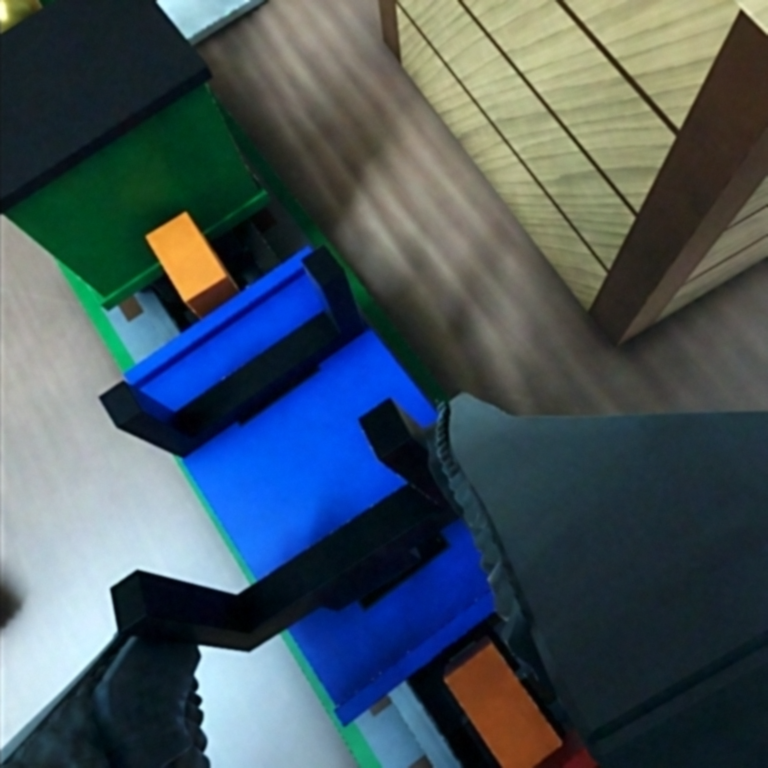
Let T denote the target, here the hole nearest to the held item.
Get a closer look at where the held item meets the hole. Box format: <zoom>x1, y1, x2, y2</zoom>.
<zoom>200, 420, 490, 710</zoom>
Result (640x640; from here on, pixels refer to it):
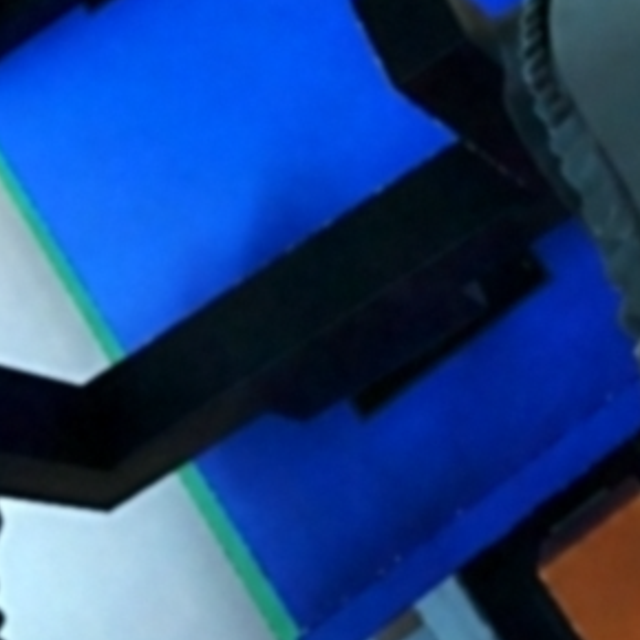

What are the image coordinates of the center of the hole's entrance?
[424, 301]

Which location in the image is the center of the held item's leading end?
[389, 331]

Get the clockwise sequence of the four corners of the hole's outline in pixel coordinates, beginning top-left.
[310, 326], [482, 197], [539, 276], [365, 408]

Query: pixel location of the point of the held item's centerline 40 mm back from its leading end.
[137, 225]

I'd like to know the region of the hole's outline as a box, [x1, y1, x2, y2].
[310, 197, 539, 408]

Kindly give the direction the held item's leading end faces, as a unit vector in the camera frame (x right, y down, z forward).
[0.42, 0.41, 0.81]

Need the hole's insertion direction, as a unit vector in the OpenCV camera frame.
[0.09, 0.28, 0.95]

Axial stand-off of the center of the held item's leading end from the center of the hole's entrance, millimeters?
Unclear when looking along the axis: roughly 9 to 26 mm. A look from the side would help.

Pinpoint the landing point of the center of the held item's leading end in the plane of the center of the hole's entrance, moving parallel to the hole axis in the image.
[406, 334]

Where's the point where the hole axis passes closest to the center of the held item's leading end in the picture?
[409, 293]

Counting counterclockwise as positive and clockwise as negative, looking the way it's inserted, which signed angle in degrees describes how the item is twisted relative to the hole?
-7°

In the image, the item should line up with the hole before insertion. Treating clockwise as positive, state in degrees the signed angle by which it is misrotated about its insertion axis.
+7°

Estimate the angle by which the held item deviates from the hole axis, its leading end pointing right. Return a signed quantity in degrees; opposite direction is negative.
20

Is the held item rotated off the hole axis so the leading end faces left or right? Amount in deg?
right, 20°

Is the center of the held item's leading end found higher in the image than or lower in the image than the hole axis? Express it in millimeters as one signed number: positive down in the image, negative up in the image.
3

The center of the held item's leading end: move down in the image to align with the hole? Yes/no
no

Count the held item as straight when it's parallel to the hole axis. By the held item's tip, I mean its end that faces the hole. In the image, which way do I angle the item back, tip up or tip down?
Tip up

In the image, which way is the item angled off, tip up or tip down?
Tip down
